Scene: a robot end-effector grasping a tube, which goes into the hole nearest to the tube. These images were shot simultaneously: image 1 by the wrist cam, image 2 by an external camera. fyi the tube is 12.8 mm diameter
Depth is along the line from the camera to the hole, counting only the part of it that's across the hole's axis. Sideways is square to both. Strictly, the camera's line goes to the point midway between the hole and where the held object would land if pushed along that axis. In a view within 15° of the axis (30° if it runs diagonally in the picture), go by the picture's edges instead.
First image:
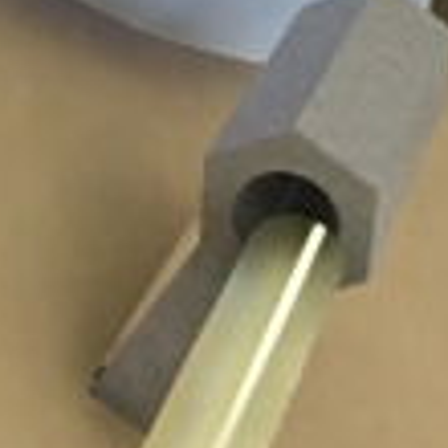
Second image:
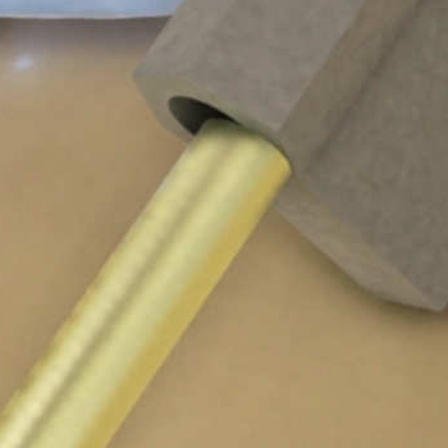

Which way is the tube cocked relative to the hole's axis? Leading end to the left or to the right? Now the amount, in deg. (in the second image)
1° right
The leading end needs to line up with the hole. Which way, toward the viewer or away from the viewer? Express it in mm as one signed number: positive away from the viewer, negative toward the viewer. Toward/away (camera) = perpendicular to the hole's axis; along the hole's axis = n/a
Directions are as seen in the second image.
1.7
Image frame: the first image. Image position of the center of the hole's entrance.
(285, 221)
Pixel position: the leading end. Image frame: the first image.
(294, 259)
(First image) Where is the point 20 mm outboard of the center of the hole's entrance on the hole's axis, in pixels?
(244, 298)
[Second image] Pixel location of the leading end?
(246, 149)
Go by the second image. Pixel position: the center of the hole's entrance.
(214, 129)
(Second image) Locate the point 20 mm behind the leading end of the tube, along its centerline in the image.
(162, 271)
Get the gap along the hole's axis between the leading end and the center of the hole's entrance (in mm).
0.6
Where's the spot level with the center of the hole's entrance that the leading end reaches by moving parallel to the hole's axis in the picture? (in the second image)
(249, 145)
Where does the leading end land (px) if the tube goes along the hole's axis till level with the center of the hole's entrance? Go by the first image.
(296, 256)
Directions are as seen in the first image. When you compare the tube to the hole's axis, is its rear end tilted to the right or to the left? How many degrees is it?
1° right
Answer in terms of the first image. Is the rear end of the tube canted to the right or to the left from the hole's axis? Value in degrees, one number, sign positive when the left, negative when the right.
-1
